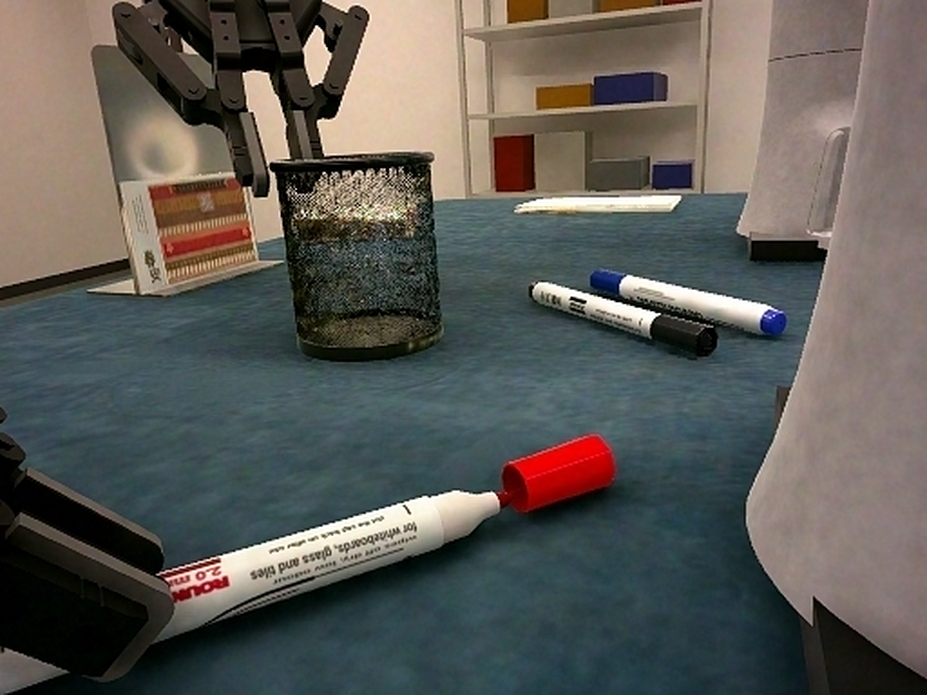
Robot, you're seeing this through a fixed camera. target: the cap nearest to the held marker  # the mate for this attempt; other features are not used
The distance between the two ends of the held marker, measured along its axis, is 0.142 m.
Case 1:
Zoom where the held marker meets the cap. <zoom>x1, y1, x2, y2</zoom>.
<zoom>400, 410, 590, 600</zoom>
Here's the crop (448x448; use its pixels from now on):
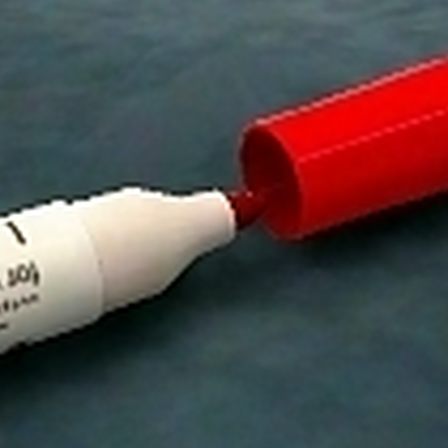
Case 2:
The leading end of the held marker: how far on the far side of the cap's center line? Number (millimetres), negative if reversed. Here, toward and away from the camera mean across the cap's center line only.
-1
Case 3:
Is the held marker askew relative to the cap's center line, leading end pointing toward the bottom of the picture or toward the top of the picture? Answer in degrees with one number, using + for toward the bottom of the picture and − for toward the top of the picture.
1
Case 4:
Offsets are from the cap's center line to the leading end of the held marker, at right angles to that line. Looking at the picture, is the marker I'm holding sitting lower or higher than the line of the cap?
lower
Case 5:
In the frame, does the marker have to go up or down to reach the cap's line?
It has to go up in the frame.
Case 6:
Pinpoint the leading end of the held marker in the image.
(263, 203)
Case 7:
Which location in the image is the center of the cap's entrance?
(271, 181)
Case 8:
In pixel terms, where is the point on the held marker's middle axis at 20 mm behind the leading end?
(121, 247)
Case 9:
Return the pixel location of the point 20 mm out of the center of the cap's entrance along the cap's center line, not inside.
(132, 228)
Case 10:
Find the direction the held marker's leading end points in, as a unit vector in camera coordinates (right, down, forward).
[0.88, -0.17, 0.45]
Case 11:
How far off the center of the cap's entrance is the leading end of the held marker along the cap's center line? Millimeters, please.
2 mm
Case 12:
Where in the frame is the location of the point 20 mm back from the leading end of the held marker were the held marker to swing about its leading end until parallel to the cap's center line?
(122, 251)
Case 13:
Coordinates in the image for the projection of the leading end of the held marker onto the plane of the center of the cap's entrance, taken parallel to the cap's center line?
(278, 198)
